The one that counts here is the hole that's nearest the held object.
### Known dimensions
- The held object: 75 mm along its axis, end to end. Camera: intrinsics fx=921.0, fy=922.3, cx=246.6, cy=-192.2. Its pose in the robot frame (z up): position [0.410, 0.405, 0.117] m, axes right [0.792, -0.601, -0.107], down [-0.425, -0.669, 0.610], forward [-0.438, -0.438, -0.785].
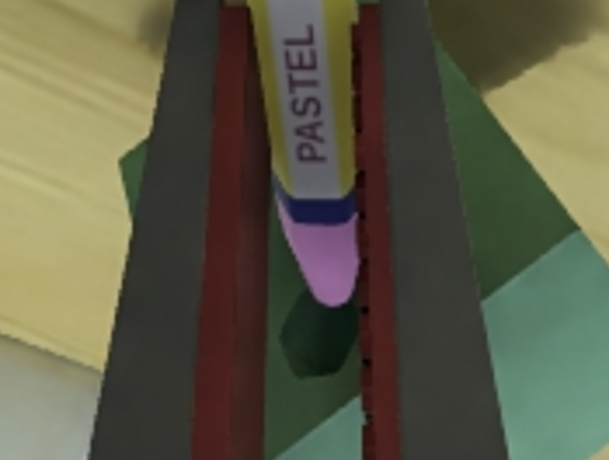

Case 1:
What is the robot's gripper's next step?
Swing the held object's tail end 23.3° toward the bottom of the picture and 13.8° further from the camera, pivoting on its leading end. Shift the held object 4.9 mm toward the bottom of the picture and 0.8 mm further from the camera. Then slide it straight in.
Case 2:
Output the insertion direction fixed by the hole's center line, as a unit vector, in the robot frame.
[-0.07, -1.00, 0.00]
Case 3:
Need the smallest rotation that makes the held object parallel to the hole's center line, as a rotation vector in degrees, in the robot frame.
[9, -1, 25]
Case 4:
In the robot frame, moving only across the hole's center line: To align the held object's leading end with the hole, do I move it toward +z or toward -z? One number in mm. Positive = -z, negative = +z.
-3.2
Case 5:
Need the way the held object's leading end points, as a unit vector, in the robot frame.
[-0.49, -0.86, 0.16]
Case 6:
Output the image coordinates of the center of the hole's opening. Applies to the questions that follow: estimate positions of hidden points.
[319, 330]
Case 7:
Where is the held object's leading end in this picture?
[332, 289]
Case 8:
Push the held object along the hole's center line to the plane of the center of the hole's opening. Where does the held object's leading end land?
[345, 300]
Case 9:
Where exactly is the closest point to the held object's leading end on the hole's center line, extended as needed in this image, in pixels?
[306, 319]
